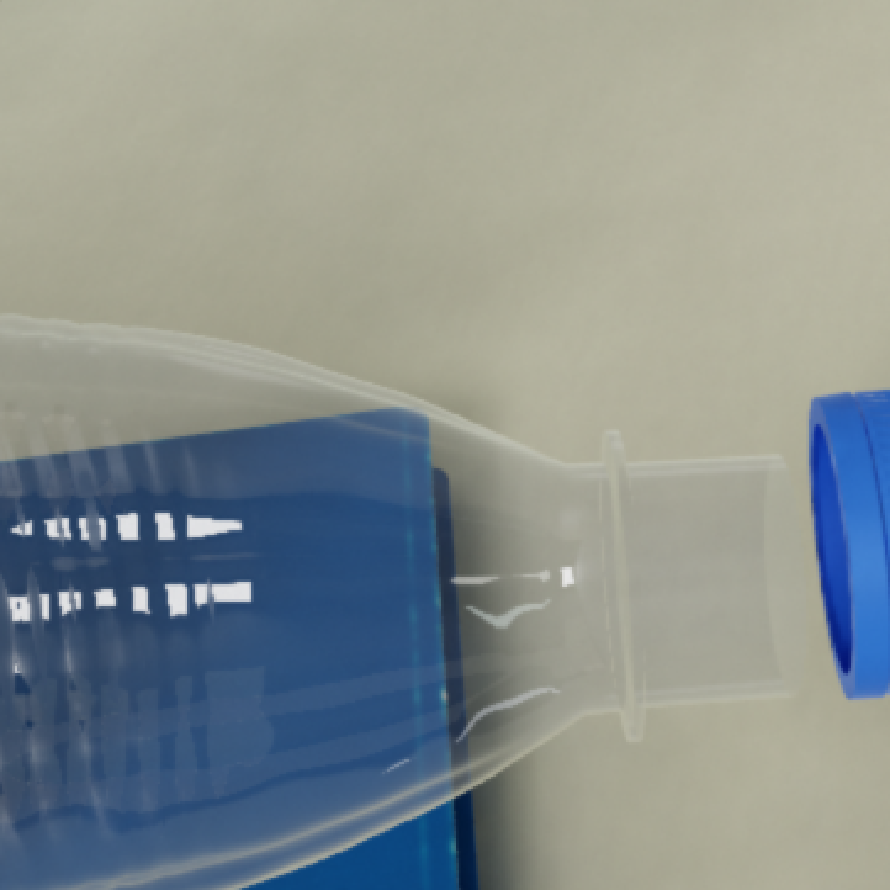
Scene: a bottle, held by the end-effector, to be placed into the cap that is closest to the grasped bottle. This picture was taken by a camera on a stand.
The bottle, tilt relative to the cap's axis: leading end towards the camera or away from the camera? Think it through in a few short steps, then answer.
If it were straight, the bottle would be seen about 85° from end-on
It's seen about 81° from end-on
Its rear end leans 85 - 81 = 4° towards the camera, so its leading end points away from the camera
So: Away
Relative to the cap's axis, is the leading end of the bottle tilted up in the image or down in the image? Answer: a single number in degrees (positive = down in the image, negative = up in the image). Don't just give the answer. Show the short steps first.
Leading end at (784, 576)
50 mm back along its center line: (294, 610)
If it were straight, that would be at (303, 636)
The difference has a component of 26.9 px up in the image
At about 9.91 px/mm, that's 26.9 / 9.91 = 2.7 mm
Its rear end leans asin(2.7 / 50) = 3° that way, so its leading end points down in the image
So: 3
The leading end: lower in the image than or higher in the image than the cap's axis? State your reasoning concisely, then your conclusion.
Leading end at (784, 576), cap at (831, 550)
Gap along the axis ≈ 5.2 mm
Pushed straight in, it lands at (833, 570)
Its miss has a component of 19.9 px down in the image
Scale that way ≈ 9.67 px/mm
Offset = 19.9 / 9.67 = 2.1 mm
So: Lower
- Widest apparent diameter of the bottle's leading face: 243 px
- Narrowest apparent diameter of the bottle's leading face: 39 px
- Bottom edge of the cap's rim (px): (846, 675)
